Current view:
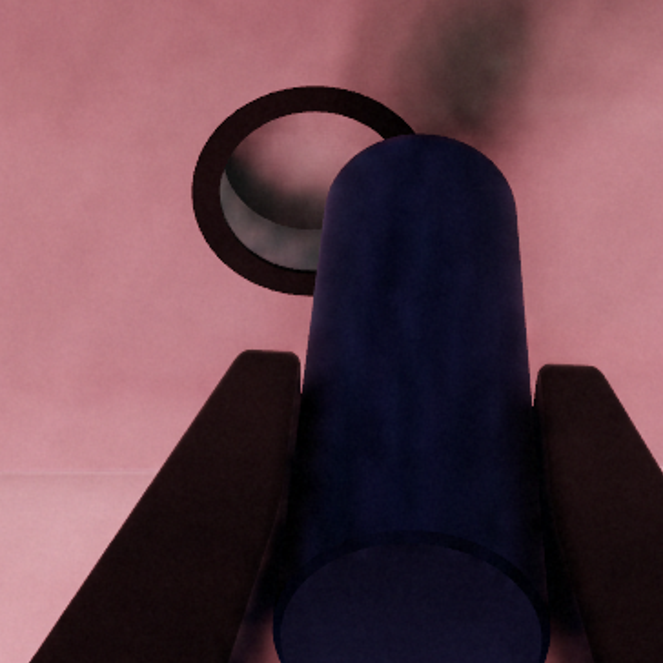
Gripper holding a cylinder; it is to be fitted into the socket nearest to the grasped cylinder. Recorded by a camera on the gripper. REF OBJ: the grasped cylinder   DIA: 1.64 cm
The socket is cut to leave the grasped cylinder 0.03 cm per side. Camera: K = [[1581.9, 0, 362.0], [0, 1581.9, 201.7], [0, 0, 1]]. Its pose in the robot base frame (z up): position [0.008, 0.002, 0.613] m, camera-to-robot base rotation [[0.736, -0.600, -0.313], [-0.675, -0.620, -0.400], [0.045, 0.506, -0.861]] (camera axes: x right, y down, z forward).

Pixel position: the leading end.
[420, 215]

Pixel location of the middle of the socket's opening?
[313, 195]

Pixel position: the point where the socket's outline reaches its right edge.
[408, 186]

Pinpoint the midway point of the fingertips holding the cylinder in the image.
[398, 404]

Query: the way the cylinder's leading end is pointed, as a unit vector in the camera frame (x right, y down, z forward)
[0.04, -0.50, 0.86]

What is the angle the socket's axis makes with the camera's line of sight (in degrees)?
30

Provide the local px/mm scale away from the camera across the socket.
9.5

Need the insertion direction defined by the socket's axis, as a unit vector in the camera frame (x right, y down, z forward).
[-0.05, -0.51, 0.86]

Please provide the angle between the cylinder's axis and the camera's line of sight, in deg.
31

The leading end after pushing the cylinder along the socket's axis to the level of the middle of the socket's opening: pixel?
[412, 162]

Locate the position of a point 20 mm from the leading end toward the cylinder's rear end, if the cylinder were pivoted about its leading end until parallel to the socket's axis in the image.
[441, 353]

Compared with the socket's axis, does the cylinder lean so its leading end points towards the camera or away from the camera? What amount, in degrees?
1° away

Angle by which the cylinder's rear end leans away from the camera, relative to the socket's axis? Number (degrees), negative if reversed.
-1

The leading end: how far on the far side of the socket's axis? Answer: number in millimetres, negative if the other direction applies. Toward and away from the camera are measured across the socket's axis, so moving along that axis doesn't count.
-2.5

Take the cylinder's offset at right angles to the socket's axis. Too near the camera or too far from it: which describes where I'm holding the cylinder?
Too near the camera.

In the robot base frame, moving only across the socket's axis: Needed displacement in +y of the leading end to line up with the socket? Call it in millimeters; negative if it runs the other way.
3.7

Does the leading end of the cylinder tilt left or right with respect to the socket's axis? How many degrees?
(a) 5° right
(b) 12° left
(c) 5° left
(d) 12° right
a

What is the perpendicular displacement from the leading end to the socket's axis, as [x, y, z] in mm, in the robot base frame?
[-8.8, 3.7, 0.0]

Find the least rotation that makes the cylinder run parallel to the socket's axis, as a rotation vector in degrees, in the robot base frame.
[4, 4, 0]

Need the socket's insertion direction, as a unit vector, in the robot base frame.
[0.00, 0.00, -1.00]
